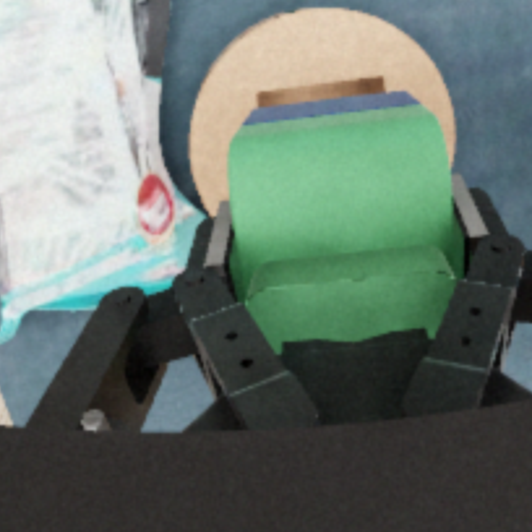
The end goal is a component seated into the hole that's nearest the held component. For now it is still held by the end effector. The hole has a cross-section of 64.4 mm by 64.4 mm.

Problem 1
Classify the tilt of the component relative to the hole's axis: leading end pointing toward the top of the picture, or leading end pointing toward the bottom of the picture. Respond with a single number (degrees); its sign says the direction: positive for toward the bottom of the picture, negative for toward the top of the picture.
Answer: 1
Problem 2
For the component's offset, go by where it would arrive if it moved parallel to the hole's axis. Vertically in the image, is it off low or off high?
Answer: High
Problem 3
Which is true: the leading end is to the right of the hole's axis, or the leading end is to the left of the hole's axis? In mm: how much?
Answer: 7.3 mm left
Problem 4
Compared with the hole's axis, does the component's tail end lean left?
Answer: Yes
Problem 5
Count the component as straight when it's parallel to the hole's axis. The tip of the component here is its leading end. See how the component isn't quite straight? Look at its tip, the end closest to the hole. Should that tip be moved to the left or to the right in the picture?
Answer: Left
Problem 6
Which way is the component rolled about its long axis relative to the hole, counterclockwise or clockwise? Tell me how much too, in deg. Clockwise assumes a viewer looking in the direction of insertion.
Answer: 1 degree counterclockwise
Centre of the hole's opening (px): [327, 146]
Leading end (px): [338, 174]
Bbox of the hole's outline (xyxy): [255, 75, 393, 216]
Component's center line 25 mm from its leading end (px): [340, 192]
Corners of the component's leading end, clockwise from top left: [251, 108], [407, 89], [419, 237], [272, 253]
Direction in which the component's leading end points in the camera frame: [0.11, -0.22, 0.97]
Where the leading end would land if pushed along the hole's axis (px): [313, 138]
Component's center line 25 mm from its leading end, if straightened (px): [351, 193]
